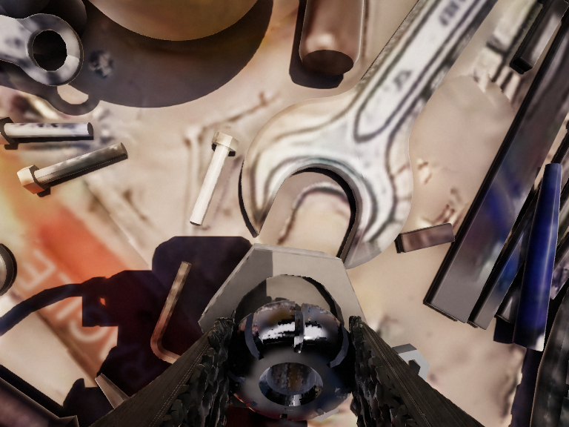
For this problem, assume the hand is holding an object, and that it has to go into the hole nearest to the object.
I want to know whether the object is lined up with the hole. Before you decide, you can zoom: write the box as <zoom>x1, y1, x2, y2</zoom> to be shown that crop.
<zoom>130, 177, 380, 427</zoom>
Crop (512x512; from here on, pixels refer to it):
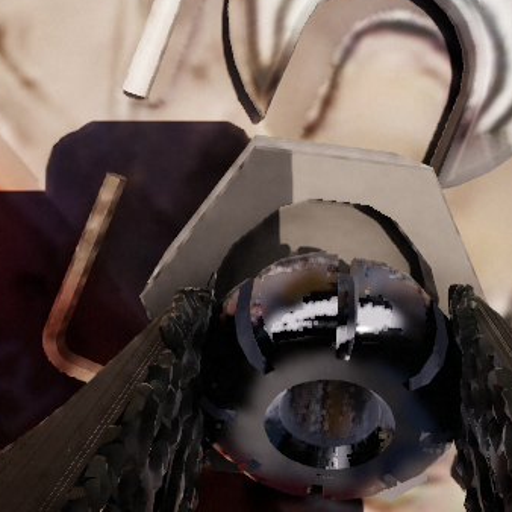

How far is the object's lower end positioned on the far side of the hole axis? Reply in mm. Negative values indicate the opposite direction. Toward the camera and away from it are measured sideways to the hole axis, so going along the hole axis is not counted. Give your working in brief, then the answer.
Leading end at (330, 336), hole at (325, 316)
Gap along the axis ≈ 9.3 mm
Pushed straight in, it lands at (324, 316)
Its miss has a component of 0.1 px away from the camera
Scale that way ≈ 5.73 px/mm
Offset = 0.1 / 5.73 = 0.0 mm
So: 0.0

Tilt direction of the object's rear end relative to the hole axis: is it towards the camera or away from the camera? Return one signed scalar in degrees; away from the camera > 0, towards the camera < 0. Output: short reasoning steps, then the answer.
Leading end at (330, 336)
10 mm back along its center line: (329, 391)
If it were straight, that would be at (338, 363)
The difference has a component of 26.7 px away from the camera
At about 6.94 px/mm, that's 26.7 / 6.94 = 3.8 mm
Its rear end leans asin(3.8 / 10) = 22° that way, so its leading end points towards the camera
So: +22

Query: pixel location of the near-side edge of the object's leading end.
(290, 250)

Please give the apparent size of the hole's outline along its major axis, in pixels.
241 px

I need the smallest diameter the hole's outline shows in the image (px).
226 px

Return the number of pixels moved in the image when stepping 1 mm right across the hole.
5.7
